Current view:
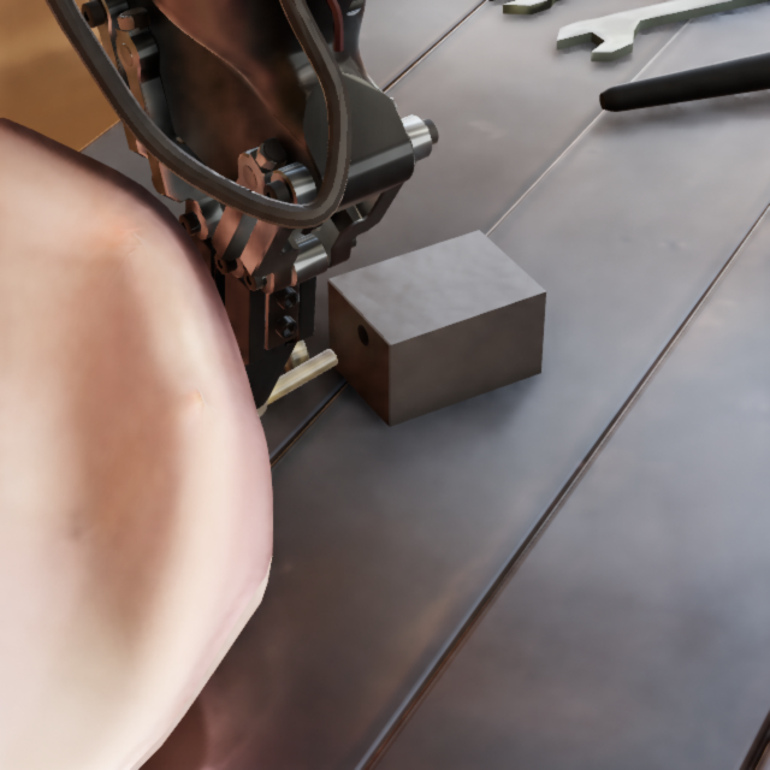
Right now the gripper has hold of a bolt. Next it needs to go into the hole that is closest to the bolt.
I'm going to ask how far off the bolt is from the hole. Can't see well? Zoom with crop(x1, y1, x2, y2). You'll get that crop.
crop(200, 240, 420, 460)
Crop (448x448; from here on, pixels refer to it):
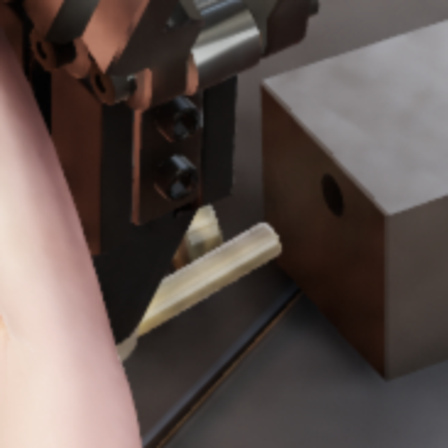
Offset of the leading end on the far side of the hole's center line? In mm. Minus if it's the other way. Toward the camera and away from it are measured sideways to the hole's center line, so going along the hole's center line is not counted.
-5.6
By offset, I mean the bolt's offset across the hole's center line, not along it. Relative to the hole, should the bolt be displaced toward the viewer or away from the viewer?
Away from the viewer
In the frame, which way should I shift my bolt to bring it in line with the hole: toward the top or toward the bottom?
top
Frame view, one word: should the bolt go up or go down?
up
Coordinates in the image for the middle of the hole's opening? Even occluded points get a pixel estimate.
(332, 195)
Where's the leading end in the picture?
(271, 237)
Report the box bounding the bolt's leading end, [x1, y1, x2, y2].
[260, 221, 282, 253]
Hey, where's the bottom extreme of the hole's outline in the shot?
(340, 217)
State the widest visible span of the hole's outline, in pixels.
46 px
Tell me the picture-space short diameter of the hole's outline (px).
17 px
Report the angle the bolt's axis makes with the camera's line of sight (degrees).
69 deg
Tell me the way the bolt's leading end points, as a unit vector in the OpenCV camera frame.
[0.80, -0.47, 0.38]
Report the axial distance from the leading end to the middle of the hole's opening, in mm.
12.8 mm
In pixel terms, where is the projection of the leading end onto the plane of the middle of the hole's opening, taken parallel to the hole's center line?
(354, 209)
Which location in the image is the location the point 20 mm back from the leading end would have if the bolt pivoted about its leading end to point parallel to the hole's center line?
(139, 282)
